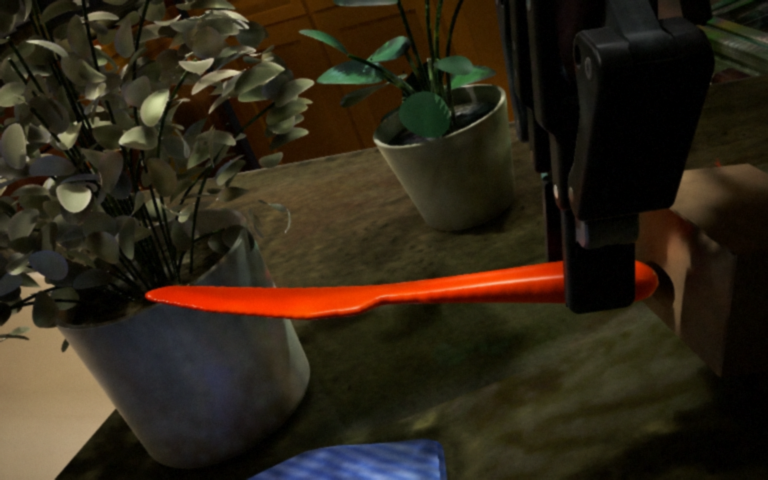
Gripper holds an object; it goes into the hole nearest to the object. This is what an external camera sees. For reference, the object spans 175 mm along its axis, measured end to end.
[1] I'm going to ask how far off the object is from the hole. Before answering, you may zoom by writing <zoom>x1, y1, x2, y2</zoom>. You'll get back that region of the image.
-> <zoom>420, 160, 730, 470</zoom>
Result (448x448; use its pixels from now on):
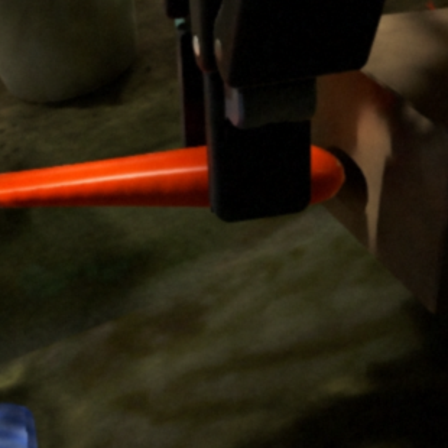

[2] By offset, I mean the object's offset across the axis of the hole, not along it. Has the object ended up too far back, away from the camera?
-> No

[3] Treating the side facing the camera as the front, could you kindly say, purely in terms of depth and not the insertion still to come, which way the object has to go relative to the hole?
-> Toward the back

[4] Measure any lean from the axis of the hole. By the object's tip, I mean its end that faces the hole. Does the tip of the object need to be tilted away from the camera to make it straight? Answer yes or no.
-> yes

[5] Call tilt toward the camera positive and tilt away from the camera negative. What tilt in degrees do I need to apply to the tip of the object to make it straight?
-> -3.6°

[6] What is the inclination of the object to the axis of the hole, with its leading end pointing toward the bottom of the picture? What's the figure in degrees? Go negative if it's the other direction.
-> 4.0

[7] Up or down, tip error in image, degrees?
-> Down 4.0°

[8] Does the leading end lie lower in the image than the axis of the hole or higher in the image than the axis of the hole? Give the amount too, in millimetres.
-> 2 mm higher

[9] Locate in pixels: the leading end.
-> [341, 170]

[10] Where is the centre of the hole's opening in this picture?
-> [345, 178]

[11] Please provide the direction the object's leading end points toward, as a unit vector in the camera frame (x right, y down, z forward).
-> [1.00, -0.05, 0.08]

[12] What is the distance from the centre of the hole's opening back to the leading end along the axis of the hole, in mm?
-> 2

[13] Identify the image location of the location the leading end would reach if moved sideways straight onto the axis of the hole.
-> [337, 179]

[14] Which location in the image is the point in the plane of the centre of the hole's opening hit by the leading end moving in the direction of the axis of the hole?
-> [349, 169]

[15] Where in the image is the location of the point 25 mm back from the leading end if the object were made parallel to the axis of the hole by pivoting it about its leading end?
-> [242, 183]
